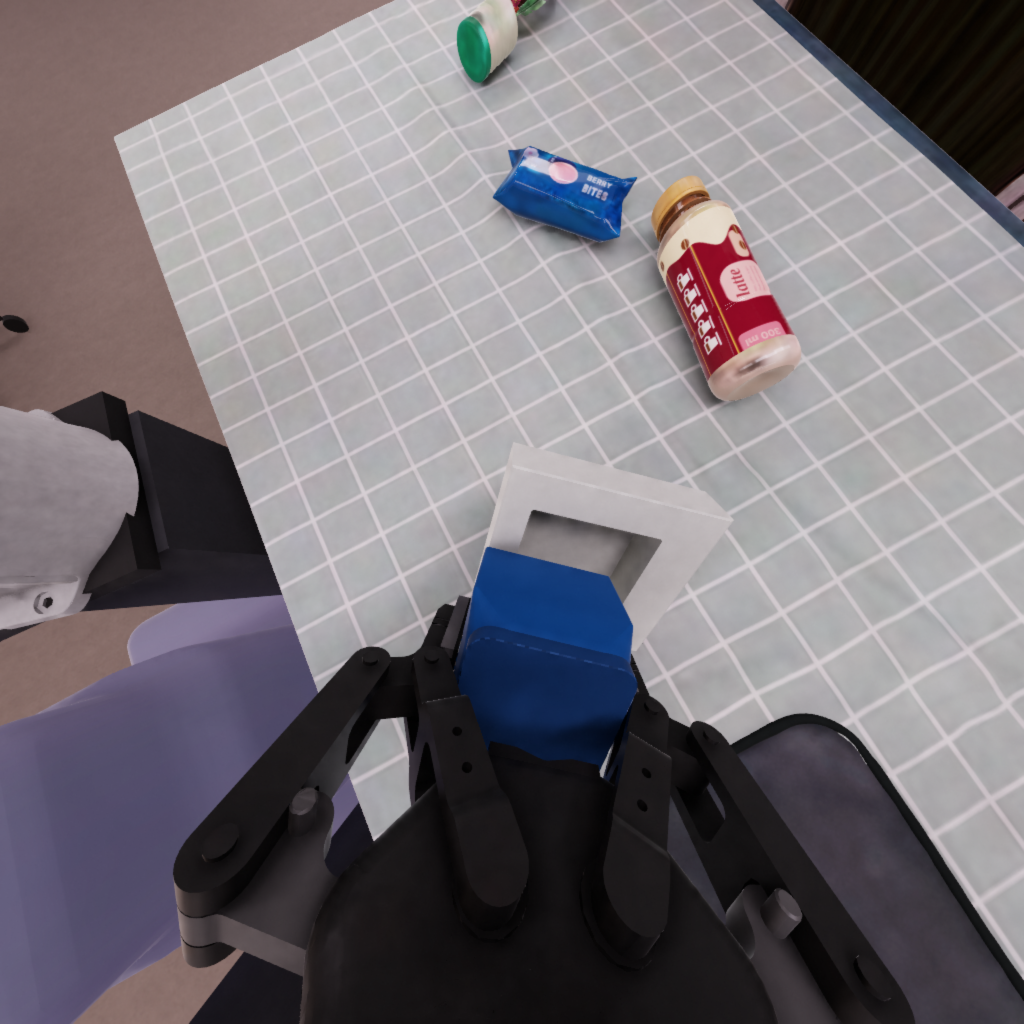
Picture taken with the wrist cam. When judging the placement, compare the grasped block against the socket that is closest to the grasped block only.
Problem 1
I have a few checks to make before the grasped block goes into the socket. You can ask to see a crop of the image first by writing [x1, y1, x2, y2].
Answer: [360, 370, 830, 840]
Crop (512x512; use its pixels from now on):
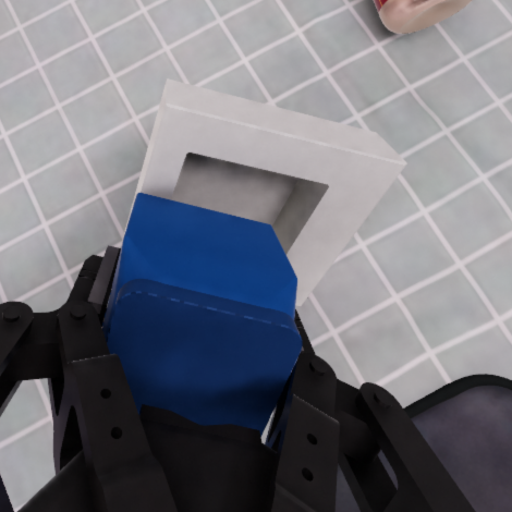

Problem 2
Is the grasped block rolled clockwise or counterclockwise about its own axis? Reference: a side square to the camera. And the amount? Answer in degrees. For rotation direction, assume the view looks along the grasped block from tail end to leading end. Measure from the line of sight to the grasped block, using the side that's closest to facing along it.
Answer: Clockwise, 16°

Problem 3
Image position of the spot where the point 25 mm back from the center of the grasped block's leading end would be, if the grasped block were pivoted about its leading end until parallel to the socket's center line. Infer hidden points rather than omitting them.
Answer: (189, 314)

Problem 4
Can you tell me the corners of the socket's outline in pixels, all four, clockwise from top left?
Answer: (187, 151), (330, 185), (270, 280), (150, 256)

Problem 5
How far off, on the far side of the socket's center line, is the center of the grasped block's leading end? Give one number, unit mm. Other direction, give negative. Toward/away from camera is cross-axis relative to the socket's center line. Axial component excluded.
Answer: 13.2

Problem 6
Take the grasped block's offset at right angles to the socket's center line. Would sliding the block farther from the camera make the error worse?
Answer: Yes

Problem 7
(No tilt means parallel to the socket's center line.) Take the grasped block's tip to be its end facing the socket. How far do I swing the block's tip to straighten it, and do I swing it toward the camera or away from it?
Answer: 15°, toward the camera

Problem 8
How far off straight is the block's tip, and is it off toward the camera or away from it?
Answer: 15°, away from the camera

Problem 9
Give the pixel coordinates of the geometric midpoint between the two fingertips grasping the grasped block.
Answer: (187, 284)

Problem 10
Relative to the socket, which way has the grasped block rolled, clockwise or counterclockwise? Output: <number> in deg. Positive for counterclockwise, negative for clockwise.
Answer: 1

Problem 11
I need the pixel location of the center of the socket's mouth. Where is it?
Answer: (233, 223)

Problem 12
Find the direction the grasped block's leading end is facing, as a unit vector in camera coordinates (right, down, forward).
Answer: [0.04, -0.30, 0.95]

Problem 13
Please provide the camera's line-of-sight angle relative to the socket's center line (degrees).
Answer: 44°

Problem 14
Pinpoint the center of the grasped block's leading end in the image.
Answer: (187, 266)

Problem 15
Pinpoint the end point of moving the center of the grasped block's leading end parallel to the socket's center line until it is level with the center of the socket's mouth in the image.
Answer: (186, 248)
